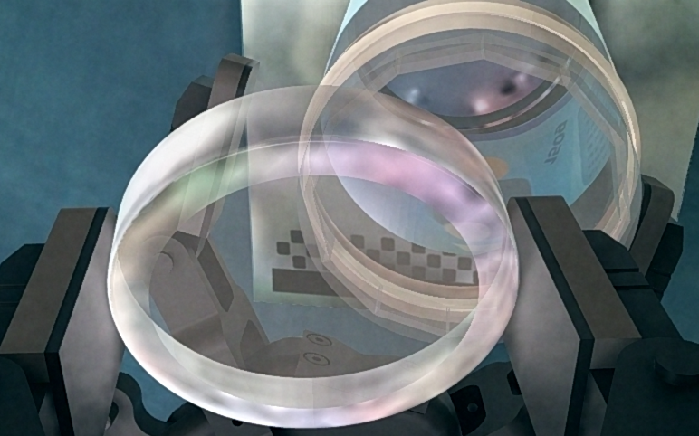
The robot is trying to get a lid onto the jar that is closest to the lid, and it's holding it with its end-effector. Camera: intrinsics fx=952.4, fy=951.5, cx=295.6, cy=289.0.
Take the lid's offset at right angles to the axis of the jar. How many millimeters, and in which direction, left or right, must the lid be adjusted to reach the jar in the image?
21.2 mm, right
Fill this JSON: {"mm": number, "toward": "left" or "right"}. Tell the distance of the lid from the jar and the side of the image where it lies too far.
{"mm": 21.2, "toward": "left"}
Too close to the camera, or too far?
Too far.
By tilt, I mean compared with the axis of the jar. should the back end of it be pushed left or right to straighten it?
left
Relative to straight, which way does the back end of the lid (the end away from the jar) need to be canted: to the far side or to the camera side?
Camera side
